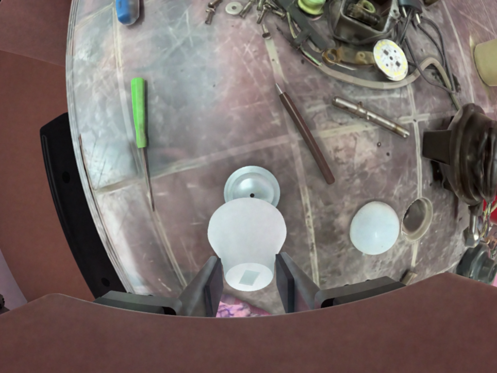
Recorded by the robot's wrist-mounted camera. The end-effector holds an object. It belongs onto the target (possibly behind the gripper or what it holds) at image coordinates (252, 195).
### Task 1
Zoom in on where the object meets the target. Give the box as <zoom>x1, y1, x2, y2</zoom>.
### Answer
<zoom>170, 120, 340, 290</zoom>
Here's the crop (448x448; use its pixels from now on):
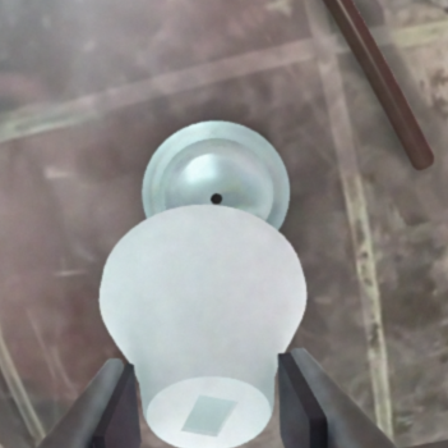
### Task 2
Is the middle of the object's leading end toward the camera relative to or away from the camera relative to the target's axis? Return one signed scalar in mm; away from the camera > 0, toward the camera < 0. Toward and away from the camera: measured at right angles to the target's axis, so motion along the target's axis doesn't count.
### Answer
18.0
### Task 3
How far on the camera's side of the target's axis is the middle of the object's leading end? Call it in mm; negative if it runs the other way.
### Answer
-18.0
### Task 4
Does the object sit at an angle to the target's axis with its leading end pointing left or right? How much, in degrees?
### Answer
left, 1 degree
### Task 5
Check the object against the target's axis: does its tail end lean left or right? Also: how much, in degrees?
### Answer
right, 1 degree
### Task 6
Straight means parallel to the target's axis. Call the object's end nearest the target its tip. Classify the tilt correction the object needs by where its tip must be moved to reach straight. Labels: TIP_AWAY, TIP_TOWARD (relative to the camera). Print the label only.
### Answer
TIP_AWAY
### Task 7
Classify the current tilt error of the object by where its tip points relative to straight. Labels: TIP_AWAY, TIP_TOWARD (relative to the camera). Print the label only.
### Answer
TIP_TOWARD
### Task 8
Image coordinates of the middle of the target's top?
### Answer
(216, 199)
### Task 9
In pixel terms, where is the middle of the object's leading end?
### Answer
(202, 288)
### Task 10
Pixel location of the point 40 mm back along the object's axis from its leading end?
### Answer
(207, 393)
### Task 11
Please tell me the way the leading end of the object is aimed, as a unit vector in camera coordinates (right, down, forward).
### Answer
[-0.04, -0.46, 0.89]
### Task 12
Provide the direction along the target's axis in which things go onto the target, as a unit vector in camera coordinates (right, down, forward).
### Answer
[-0.01, -0.23, 0.97]
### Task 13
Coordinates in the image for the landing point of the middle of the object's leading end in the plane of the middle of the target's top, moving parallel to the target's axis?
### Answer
(202, 250)
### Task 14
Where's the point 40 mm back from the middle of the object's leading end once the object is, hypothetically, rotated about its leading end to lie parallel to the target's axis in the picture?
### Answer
(202, 361)
